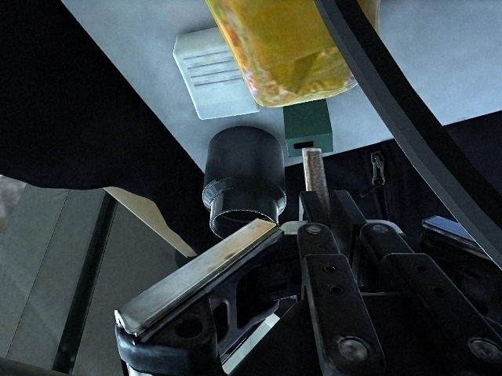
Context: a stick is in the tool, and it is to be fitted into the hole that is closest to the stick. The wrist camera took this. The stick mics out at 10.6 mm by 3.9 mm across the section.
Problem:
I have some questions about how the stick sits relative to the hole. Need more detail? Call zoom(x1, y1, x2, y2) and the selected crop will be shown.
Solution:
zoom(270, 100, 380, 210)
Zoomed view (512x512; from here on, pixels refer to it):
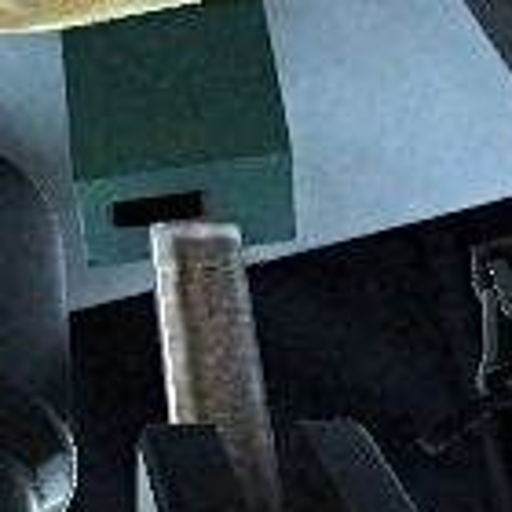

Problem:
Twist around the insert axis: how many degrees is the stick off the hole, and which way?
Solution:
11°, clockwise

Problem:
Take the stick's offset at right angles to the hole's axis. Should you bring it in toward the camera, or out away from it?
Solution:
Out away from it

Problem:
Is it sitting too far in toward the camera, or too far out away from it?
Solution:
Too far in toward the camera

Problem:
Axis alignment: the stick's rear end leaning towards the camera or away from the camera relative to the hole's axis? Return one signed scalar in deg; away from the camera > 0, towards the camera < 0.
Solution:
1

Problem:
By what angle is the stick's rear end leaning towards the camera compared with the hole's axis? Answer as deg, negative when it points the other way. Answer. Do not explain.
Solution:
-1

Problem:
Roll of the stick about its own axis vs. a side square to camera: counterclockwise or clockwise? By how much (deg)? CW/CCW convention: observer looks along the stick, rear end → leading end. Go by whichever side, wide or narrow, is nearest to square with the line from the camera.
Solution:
12° clockwise
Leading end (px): (192, 230)
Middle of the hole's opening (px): (159, 209)
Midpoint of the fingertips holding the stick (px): (245, 511)
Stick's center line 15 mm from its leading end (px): (206, 327)
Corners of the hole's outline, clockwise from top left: (110, 203), (204, 189), (207, 216), (114, 229)
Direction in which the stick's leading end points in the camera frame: [0.00, -0.80, 0.60]
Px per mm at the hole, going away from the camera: 5.6
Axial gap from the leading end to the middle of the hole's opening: 8.1 mm
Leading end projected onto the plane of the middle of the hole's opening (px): (185, 181)
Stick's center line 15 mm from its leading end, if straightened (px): (206, 326)
